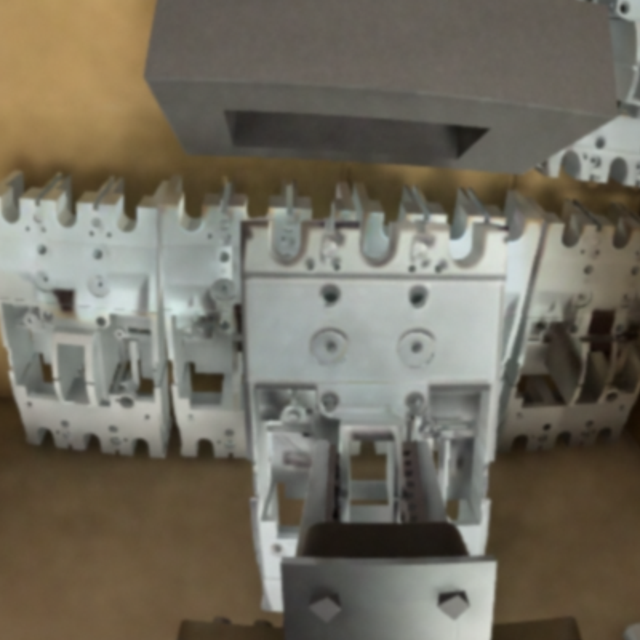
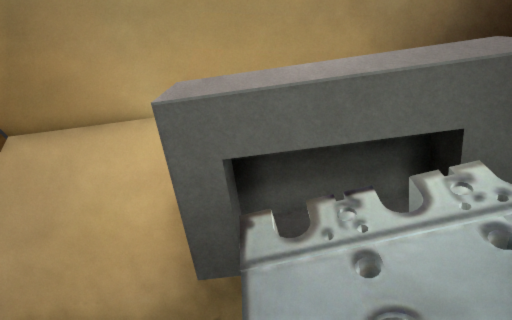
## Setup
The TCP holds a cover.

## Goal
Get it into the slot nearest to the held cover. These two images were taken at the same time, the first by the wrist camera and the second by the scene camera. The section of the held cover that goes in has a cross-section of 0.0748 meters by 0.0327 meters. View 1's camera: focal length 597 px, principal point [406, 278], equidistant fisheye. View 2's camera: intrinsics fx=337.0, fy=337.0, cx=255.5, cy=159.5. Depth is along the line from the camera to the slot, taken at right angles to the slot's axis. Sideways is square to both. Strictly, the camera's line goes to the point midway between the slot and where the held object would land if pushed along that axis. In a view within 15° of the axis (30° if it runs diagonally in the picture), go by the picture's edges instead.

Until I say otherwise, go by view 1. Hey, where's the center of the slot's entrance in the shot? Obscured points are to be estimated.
[353, 135]
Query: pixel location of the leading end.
[374, 220]
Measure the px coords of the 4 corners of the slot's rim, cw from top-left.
[223, 110], [491, 128], [457, 159], [233, 146]
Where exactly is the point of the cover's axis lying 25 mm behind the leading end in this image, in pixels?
[372, 302]
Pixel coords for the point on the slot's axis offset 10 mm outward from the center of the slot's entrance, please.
[352, 166]
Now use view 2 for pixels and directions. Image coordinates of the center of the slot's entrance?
[342, 193]
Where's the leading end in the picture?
[392, 227]
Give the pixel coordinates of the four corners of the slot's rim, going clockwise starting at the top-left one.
[222, 159], [464, 128], [454, 224], [239, 248]
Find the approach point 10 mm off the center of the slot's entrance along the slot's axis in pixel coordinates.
[350, 208]
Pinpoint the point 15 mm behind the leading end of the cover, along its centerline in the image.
[417, 275]
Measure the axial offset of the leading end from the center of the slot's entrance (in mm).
27.5
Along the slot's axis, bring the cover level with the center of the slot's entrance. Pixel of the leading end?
[362, 181]
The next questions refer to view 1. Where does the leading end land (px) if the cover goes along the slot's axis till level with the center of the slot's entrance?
[376, 133]
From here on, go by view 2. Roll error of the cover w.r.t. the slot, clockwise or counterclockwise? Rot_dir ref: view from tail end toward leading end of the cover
counterclockwise
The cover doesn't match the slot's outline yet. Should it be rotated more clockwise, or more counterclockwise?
It should be rotated more clockwise.
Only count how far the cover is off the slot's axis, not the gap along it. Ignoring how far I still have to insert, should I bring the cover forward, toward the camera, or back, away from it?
I should bring it back.
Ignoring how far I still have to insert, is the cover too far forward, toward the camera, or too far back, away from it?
It's too far forward.
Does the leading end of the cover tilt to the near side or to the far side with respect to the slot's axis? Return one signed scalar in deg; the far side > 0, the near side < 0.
-12
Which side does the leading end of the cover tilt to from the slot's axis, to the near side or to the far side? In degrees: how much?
12 degrees to the near side
